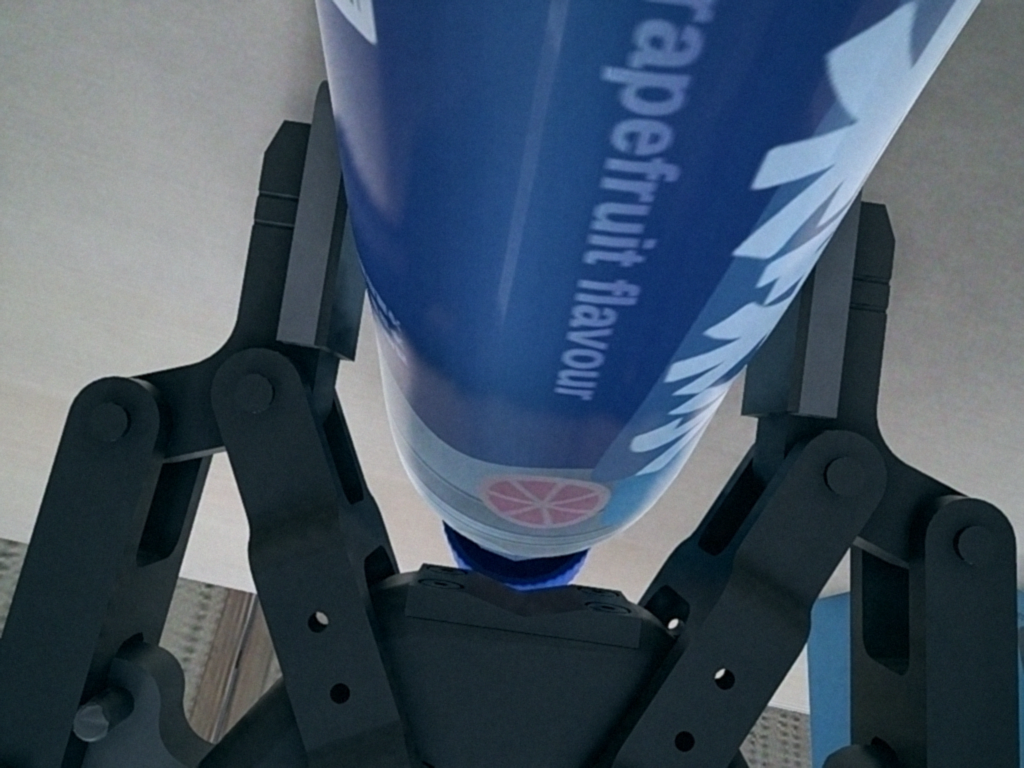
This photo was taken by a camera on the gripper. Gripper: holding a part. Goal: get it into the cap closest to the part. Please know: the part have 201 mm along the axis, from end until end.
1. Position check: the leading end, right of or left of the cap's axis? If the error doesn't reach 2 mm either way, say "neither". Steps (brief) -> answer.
Leading end at (522, 494), cap at (520, 509)
Gap along the axis ≈ 2.8 mm
Pushed straight in, it lands at (521, 498)
Its miss has a component of 0.6 px right
Scale that way ≈ 3.83 px/mm
Offset = 0.6 / 3.83 = 0.2 mm
=> neither

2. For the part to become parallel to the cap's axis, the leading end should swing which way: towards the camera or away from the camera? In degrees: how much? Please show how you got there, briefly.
If it were straight, the part would be seen about 23° from end-on
It's seen about 22° from end-on
Its tail end leans 23 - 22 = 1° towards the camera, so its leading end points away from the camera
=> 1° towards

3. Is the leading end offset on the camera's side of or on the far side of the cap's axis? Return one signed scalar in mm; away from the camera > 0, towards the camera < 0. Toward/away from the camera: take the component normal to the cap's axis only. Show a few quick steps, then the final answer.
Leading end at (522, 494), cap at (520, 509)
Gap along the axis ≈ 2.8 mm
Pushed straight in, it lands at (521, 498)
Its miss has a component of 10.8 px away from the camera
Scale that way ≈ 3.58 px/mm
Offset = 10.8 / 3.58 = 3.0 mm
=> +3.0

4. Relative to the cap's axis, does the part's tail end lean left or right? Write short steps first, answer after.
Leading end at (522, 494)
50 mm back along its center line: (539, 406)
If it were straight, that would be at (526, 400)
The difference has a component of 13.3 px right
At about 4.81 px/mm, that's 13.3 / 4.81 = 2.8 mm
Its tail end leans asin(2.8 / 50) = 3° that way, so its leading end points left
=> Right
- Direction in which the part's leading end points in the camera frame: [-0.06, 0.48, 0.88]
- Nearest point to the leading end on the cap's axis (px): (520, 505)
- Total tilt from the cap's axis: 3°
